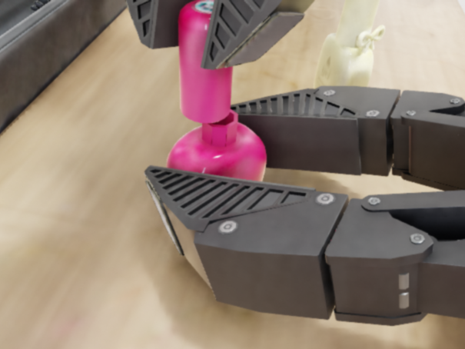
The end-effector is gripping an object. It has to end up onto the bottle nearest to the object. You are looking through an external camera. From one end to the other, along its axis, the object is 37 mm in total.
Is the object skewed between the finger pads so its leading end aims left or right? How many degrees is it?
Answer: 0 deg
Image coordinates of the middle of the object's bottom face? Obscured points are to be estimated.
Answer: (205, 109)
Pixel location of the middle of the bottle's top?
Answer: (220, 116)
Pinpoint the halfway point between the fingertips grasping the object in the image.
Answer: (200, 51)
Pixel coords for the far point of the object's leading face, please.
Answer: (206, 95)
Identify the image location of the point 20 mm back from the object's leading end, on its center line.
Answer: (206, 58)
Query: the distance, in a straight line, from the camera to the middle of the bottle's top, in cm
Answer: 14.7 cm
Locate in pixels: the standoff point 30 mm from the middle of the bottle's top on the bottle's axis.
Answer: (224, 35)
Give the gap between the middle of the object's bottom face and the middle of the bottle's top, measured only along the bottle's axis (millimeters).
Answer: 1.6
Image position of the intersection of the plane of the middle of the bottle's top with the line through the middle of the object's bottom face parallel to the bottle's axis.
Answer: (205, 113)
